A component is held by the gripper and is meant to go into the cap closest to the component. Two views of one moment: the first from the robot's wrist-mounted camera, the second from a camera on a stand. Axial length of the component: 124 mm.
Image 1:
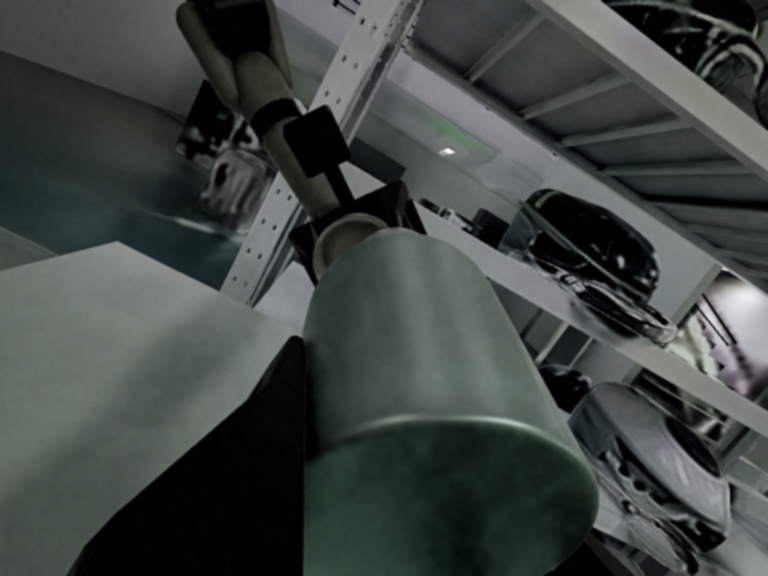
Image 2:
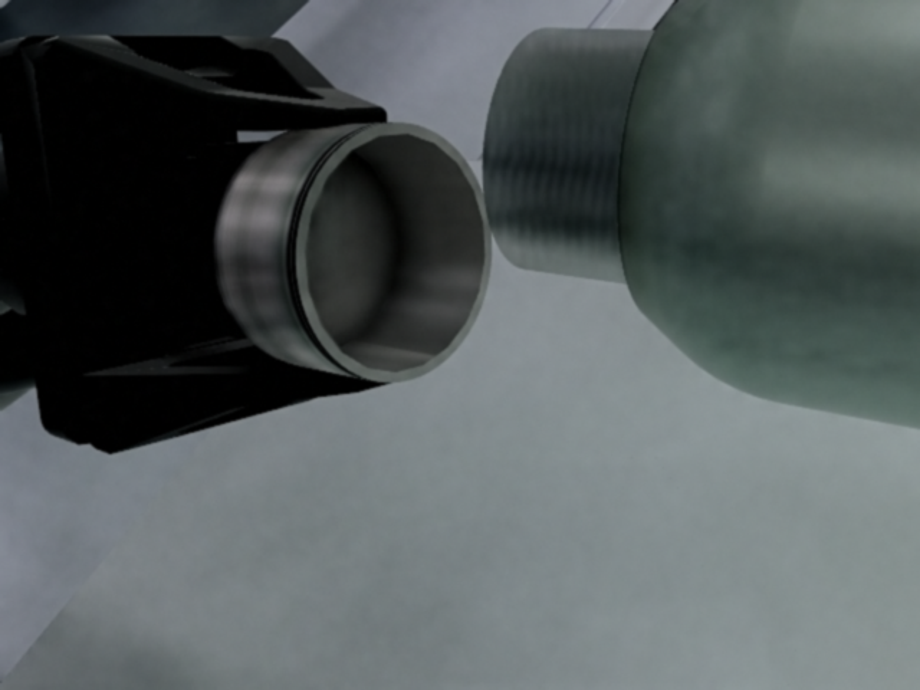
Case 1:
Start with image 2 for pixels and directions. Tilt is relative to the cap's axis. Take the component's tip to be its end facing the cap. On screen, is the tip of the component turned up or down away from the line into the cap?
up
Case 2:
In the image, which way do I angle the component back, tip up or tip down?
Tip down
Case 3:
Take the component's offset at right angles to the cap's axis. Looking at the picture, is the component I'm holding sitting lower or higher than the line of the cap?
higher
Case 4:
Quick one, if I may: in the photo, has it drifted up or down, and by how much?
Up, 19.9 mm
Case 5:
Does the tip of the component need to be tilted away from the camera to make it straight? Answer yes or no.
yes
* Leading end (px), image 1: [395, 267]
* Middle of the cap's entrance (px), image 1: [357, 261]
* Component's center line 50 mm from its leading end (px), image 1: [402, 328]
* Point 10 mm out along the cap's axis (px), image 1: [356, 264]
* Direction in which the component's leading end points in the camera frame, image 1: [-0.03, -0.50, 0.86]
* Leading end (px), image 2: [542, 151]
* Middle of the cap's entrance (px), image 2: [401, 254]
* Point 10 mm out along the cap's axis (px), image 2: [436, 256]
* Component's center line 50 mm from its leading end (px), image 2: [831, 175]
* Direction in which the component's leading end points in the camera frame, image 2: [-0.85, -0.16, 0.49]
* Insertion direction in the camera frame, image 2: [-0.70, -0.11, 0.71]
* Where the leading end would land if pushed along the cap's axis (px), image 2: [416, 153]
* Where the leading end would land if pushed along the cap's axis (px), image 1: [392, 256]
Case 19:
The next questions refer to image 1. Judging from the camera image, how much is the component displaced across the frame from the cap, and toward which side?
19.9 mm toward the right
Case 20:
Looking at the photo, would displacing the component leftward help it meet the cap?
Yes
